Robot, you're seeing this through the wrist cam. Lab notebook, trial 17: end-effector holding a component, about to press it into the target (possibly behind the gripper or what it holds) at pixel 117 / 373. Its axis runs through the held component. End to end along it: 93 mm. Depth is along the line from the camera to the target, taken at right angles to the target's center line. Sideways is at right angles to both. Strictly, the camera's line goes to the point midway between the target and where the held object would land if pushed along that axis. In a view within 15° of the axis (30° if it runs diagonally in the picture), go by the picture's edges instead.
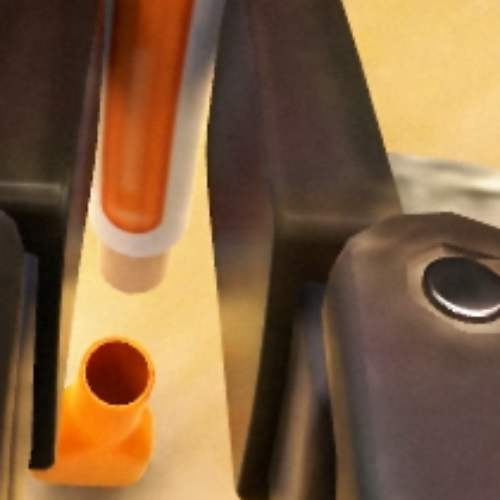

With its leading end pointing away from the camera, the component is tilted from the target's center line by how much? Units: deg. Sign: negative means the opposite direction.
-2
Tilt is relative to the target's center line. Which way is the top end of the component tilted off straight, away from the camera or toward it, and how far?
Away from the camera, 2 degrees
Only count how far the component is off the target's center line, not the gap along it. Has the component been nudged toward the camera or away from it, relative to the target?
Toward it
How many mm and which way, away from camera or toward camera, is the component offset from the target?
2 mm toward the camera.
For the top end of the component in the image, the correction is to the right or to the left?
right
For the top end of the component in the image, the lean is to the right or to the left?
left
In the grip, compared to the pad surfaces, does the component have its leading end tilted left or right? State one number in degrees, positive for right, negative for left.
0
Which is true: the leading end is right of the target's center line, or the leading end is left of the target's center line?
left
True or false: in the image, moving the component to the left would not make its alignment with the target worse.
False
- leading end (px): (129, 288)
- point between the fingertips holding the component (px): (161, 26)
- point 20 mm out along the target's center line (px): (136, 323)
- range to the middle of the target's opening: 18.4 cm
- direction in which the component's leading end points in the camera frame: [-0.04, 0.61, 0.79]
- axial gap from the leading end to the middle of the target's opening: 0.035 m
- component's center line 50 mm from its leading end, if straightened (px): (207, 69)
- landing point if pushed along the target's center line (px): (97, 381)
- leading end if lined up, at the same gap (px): (153, 279)
